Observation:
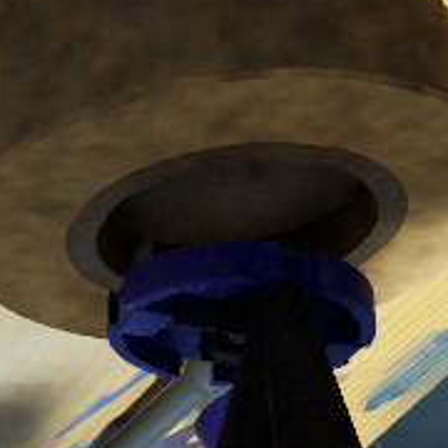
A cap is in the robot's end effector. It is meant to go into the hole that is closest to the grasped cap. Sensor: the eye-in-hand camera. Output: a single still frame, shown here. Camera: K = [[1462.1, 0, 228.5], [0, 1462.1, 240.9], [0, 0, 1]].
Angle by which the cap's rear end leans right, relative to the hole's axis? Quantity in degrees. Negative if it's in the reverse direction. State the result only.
-6
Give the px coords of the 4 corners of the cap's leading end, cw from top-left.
(147, 232), (341, 269), (326, 283), (135, 248)
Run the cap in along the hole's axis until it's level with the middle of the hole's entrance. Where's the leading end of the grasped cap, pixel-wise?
(236, 234)
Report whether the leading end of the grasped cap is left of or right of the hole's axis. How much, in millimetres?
left, 0.2 mm
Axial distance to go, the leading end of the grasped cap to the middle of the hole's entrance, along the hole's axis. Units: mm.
2.9 mm
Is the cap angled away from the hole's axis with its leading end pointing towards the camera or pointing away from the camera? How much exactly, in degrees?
away, 1°
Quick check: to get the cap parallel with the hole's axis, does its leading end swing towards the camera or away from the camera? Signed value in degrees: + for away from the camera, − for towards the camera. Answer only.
-1
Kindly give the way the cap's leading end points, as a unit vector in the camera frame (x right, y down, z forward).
[-0.01, -0.89, 0.46]
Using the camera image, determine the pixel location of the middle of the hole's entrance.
(238, 232)
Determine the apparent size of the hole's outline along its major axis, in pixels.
285 px
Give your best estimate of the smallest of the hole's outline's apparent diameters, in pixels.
130 px
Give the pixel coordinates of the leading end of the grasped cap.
(240, 259)
